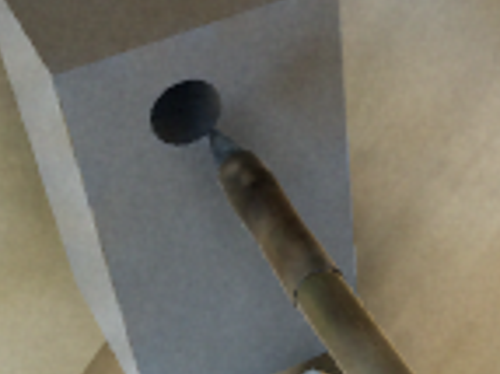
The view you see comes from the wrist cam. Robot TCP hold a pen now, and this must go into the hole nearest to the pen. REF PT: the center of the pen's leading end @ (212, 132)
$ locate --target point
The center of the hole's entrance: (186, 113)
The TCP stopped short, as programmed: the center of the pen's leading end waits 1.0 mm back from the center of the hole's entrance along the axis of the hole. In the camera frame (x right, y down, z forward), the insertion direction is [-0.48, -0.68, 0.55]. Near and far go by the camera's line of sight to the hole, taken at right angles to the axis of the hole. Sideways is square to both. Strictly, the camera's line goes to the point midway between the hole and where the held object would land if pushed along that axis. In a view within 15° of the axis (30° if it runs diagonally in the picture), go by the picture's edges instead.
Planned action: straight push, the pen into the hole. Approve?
Not yet. Move the pen 2 mm left and 7 mm to the near side. Then guide it straight in.
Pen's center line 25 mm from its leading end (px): (263, 206)
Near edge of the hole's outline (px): (168, 87)
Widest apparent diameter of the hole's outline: 76 px
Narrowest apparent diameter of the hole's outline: 60 px
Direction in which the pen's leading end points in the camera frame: [-0.47, -0.68, 0.56]
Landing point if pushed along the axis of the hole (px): (210, 129)
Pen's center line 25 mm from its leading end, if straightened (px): (265, 205)
